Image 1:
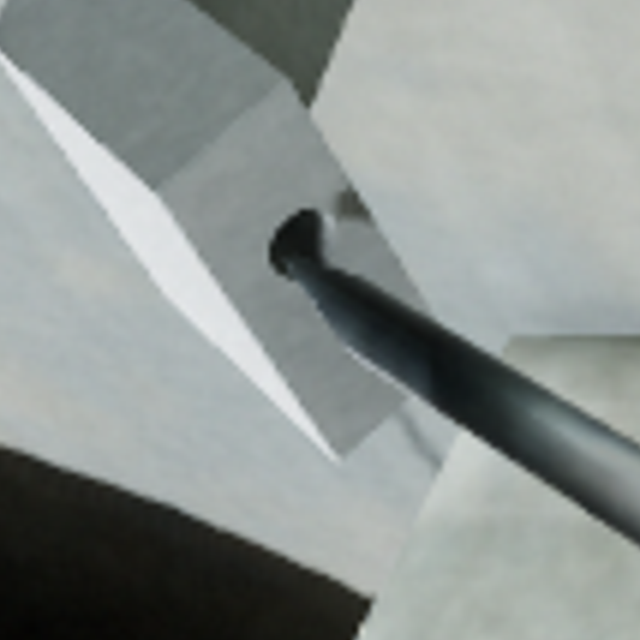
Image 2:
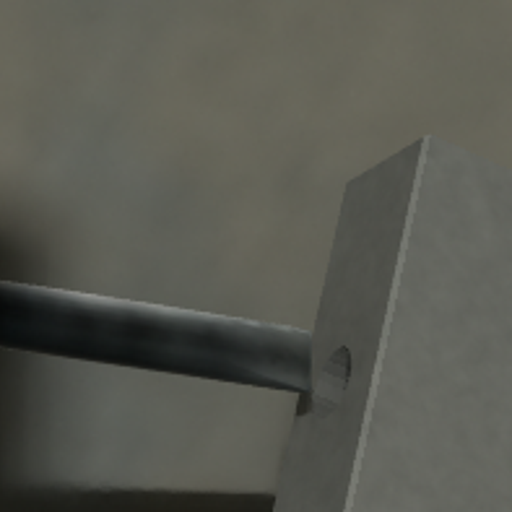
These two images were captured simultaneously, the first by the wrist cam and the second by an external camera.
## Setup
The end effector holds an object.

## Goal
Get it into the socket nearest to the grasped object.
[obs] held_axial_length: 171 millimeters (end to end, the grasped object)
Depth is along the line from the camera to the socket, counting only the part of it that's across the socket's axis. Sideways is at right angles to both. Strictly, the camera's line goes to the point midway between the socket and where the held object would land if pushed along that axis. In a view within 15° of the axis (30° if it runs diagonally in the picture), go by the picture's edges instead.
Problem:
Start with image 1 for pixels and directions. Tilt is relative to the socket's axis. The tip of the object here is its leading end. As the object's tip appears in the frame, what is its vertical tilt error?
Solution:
Tip tilted down
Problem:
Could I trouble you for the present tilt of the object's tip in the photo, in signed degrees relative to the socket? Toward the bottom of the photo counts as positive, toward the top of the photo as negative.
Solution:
+4.6°
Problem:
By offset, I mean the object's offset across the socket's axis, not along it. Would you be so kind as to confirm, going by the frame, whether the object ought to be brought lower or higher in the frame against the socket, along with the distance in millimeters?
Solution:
Higher, 2.1 mm
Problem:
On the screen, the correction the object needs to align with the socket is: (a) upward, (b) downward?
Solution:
(a) upward
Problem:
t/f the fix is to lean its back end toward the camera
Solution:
false
